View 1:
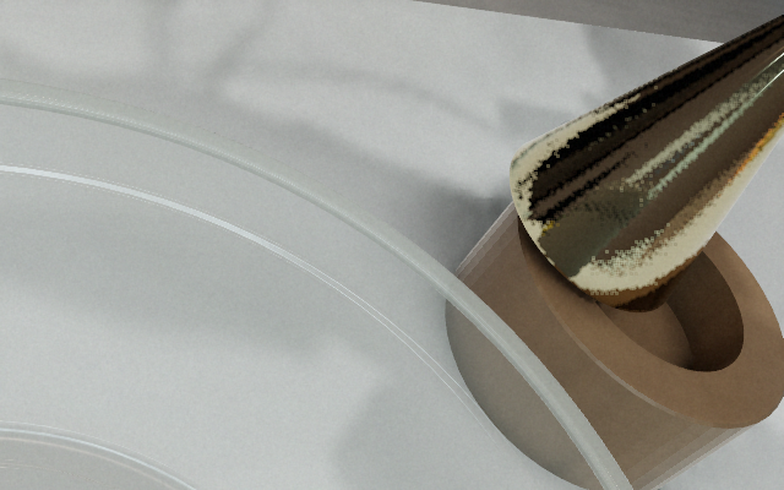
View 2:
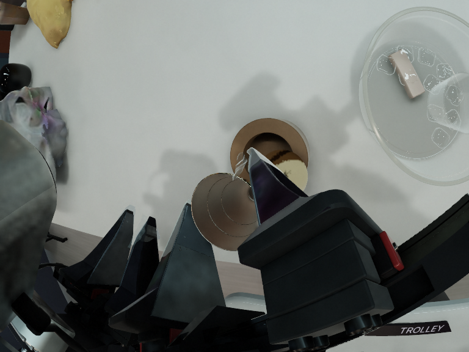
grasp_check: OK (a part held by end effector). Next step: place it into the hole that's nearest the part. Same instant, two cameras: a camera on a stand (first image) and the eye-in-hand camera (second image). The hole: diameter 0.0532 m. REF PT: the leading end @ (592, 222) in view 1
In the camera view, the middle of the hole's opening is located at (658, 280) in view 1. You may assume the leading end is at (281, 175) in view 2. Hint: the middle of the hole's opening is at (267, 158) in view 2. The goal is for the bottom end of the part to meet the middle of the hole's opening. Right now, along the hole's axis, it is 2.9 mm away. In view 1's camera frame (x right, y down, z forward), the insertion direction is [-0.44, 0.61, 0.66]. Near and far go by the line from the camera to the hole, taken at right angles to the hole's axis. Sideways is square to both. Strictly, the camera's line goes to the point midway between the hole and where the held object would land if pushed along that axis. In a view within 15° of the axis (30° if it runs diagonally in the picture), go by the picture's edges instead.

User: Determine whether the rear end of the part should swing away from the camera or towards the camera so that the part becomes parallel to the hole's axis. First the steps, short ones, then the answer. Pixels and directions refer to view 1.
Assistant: If it were straight, the part would be seen about 58° from end-on
It's seen about 60° from end-on
Its rear end leans 60 - 58 = 2° away from the camera, so its leading end points towards the camera
So: towards
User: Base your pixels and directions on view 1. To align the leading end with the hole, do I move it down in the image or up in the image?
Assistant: down
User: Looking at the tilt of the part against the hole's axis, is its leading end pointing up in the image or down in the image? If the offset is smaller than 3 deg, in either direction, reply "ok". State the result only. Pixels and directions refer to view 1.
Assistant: up
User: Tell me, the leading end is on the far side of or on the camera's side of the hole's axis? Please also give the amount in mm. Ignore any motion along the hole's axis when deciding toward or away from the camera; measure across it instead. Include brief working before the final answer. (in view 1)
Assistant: View 1: leading end at (592, 222), hole at (658, 280)
View 2: leading end at (281, 175), hole at (267, 158)
Let g be the gap along the axis, d the offset away from view 1's camera, and s the offset downward in view 1
s ≈ -21.4 mm
In view 1 it looks -1.4 mm out along the axis: 0.85 g + 0.53 d + 0.03 s = -1.4
In view 2 it looks -1.7 mm out along the axis: 0.28 g + 0.95 d - 0.15 s = -1.7
Solving: g = 2.9 mm, d = -6.0 mm
So: camera's side, 6.0 mm
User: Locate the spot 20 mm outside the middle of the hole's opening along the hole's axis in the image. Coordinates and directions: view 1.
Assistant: (712, 231)
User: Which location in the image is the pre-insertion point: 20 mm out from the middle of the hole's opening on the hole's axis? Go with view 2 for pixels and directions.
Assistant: (262, 162)
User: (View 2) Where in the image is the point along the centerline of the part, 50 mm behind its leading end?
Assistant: (267, 185)
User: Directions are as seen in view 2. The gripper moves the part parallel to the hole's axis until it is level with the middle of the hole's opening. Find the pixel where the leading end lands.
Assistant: (282, 175)
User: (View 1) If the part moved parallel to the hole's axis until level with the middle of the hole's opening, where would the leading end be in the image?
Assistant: (586, 229)
